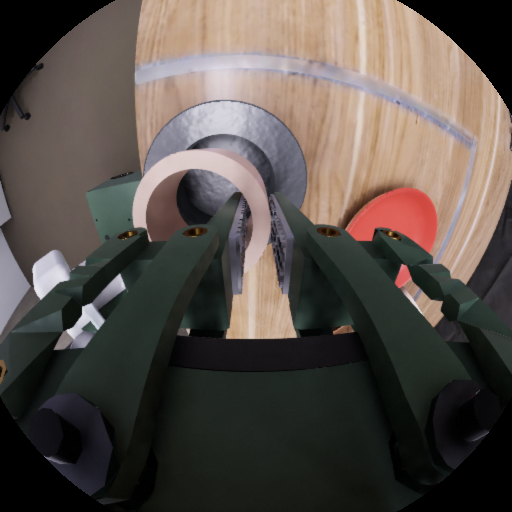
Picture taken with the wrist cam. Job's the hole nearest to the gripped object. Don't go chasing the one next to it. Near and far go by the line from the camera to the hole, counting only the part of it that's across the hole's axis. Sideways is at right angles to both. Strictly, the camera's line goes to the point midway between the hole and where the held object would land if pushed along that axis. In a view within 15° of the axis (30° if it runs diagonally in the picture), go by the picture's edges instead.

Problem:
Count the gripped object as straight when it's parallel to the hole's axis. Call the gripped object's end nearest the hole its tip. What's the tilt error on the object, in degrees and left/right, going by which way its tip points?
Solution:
5.5° right

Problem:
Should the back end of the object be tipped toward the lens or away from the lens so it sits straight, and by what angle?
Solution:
Away from the lens, 2.8°

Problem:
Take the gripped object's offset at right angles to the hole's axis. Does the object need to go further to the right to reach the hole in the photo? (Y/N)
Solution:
Y

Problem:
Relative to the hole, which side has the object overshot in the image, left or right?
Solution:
Left

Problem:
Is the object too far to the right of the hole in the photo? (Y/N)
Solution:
N

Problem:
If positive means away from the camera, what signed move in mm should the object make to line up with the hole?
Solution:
-10.0 mm

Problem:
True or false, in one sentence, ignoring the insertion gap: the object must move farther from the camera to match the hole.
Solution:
False, it must not move farther from the camera.

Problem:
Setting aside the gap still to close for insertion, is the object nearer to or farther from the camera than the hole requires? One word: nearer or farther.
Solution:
farther
